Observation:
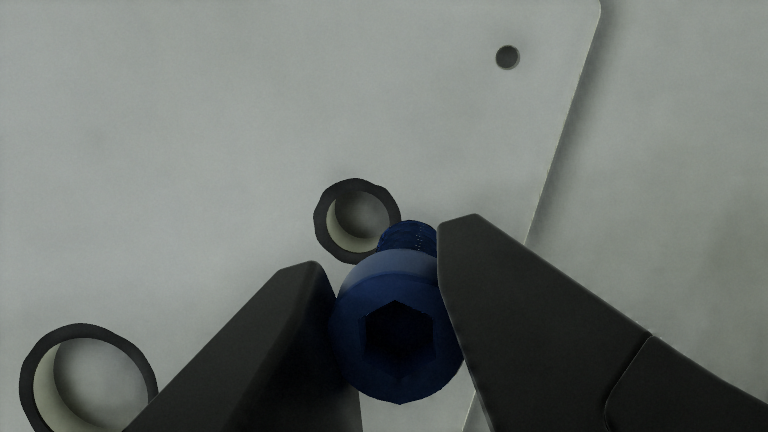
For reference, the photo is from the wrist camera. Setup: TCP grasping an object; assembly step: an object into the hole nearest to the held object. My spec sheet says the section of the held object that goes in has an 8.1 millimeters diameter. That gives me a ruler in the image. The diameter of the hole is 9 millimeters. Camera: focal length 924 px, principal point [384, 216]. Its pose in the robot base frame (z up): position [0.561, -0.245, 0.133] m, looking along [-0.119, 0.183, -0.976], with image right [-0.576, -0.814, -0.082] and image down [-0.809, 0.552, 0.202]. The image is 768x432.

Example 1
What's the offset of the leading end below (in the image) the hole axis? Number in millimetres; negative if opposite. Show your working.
Leading end at [410, 251], hole at [357, 222]
Gap along the axis ≈ 20.9 mm
Pushed straight in, it lands at [418, 216]
Its miss has a component of 7.4 px toward the top of the picture
Scale that way ≈ 6.92 px/mm
Offset = 7.4 / 6.92 = 1.1 mm
Answer: -1.1

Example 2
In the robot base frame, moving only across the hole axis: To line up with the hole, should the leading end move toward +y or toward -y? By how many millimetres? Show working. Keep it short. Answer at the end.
Move to the right ≈ -8.7 mm, along [-0.58, -0.82, 0.00]
Move toward the bottom of the picture ≈ 1.1 mm, along [-0.82, 0.58, 0.00]
y: -8.7 × -0.82 + 1.1 × 0.58 = 7.8 mm
Answer: 7.8 mm +y

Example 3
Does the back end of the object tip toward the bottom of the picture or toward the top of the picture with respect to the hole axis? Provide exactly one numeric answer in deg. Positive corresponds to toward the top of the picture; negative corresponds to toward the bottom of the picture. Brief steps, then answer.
Leading end at [410, 251]
20 mm back along its center line: [401, 309]
If it were straight, that would be at [399, 301]
The difference has a component of 8.0 px toward the bottom of the picture
At about 9.81 px/mm, that's 8.0 / 9.81 = 0.8 mm
Its back end leans asin(0.8 / 20) = 2° that way, so its leading end points toward the top of the picture
Answer: -2

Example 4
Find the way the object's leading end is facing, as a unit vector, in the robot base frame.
[0.04, -0.02, -1.00]

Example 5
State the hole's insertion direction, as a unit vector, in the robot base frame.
[0.00, 0.00, -1.00]

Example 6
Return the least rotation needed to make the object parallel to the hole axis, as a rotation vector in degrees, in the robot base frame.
[1, 2, 0]

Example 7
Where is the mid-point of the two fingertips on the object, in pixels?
[390, 289]

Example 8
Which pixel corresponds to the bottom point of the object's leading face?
[410, 284]

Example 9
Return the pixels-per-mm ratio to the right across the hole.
7.0

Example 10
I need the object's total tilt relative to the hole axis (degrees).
2
